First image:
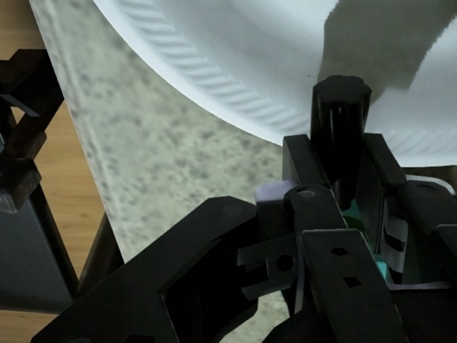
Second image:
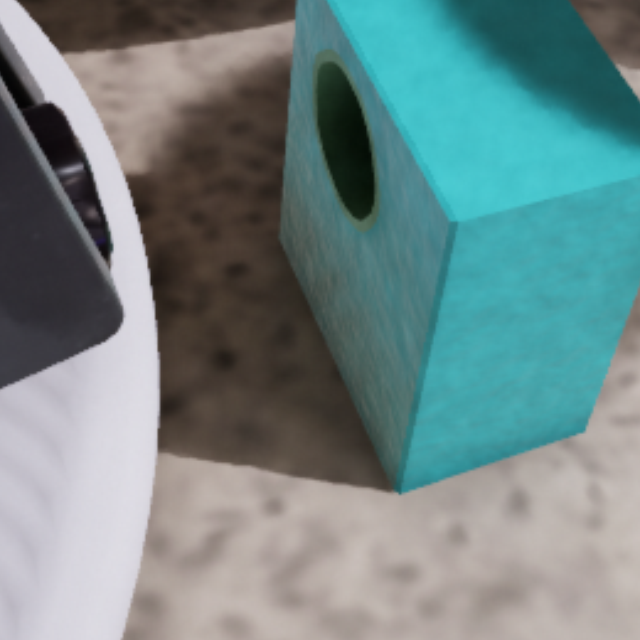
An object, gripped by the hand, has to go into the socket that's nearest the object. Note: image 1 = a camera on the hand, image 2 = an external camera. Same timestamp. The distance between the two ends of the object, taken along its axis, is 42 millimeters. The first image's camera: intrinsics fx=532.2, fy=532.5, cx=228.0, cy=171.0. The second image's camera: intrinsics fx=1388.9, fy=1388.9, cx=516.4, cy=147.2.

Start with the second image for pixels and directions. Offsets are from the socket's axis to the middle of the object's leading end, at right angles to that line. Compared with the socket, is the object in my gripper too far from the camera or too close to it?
It's too close to the camera.

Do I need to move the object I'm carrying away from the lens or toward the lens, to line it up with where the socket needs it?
I need to move it away from the lens.

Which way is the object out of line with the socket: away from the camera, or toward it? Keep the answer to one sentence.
It is out of line toward the camera.

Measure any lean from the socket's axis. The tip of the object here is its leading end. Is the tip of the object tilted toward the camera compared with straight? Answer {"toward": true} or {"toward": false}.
{"toward": true}

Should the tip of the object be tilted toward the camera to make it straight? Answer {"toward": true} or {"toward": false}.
{"toward": false}

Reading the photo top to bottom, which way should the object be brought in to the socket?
Toward the bottom

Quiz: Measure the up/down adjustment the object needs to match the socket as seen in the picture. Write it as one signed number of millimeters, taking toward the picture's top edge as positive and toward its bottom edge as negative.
-1 mm

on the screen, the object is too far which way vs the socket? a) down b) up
b

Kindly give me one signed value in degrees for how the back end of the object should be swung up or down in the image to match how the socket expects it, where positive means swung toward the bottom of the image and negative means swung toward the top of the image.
-3°

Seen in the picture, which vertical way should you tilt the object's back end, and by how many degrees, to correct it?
Up, 3°
